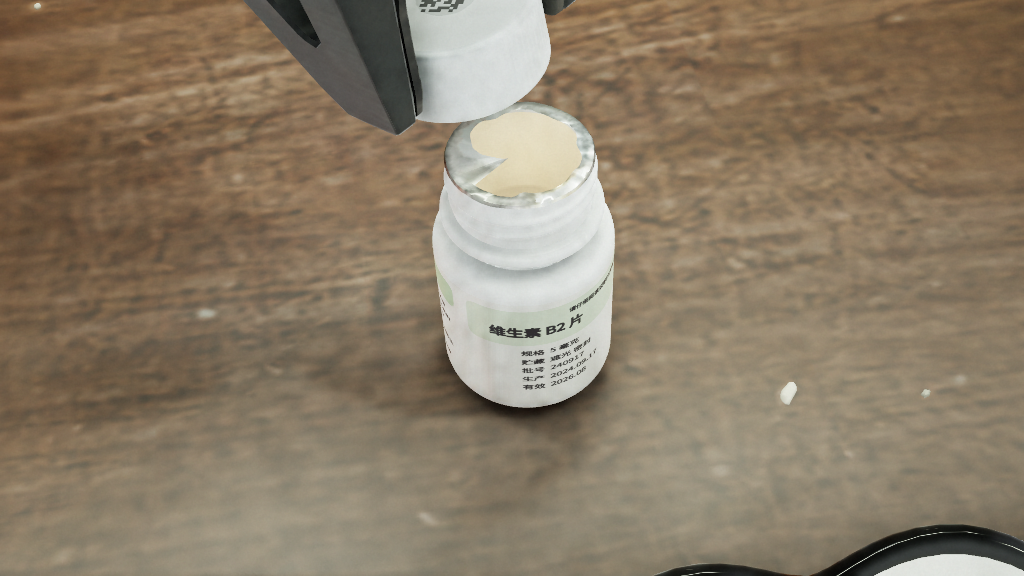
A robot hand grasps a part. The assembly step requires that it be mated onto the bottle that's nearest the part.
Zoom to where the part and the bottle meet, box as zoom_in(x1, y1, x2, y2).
zoom_in(200, 0, 670, 470)
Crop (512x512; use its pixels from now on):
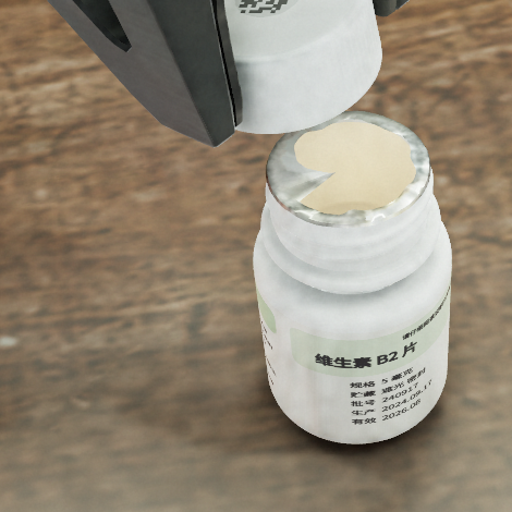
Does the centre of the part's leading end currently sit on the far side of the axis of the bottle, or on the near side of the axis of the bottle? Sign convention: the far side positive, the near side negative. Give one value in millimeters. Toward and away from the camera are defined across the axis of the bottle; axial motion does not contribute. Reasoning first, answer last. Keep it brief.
Leading end at [286, 67], bottle at [347, 164]
Gap along the axis ≈ 12.0 mm
Pushed straight on, it lands at [292, 134]
Its miss has a component of 33.5 px to the far side
Scale that way ≈ 5.0 px/mm
Offset = 33.5 / 5.0 = 6.7 mm
Answer: 6.7
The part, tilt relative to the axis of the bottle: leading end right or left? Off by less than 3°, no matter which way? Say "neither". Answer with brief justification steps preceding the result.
Leading end at [286, 67]
10 mm back along its center line: [270, 6]
If it were straight, that would be at [280, 5]
The difference has a component of 9.9 px left
At about 7.92 px/mm, that's 9.9 / 7.92 = 1.2 mm
Its top leans asin(1.2 / 10) = 7° that way, so its leading end points right
Answer: Right
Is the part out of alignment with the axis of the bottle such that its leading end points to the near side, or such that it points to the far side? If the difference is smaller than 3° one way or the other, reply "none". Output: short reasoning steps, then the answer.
Leading end at [286, 67]
10 mm back along its center line: [270, 6]
If it were straight, that would be at [280, 5]
The difference has a component of 0.1 px to the near side
At about 4.89 px/mm, that's 0.1 / 4.89 = 0.0 mm
Its top leans asin(0.0 / 10) = 0° that way
Answer: none
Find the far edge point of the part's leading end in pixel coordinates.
[283, 7]
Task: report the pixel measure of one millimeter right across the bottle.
7.3
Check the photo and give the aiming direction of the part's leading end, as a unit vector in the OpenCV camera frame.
[0.16, 0.62, 0.77]
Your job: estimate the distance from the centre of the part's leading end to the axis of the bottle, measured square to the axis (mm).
10.0 mm
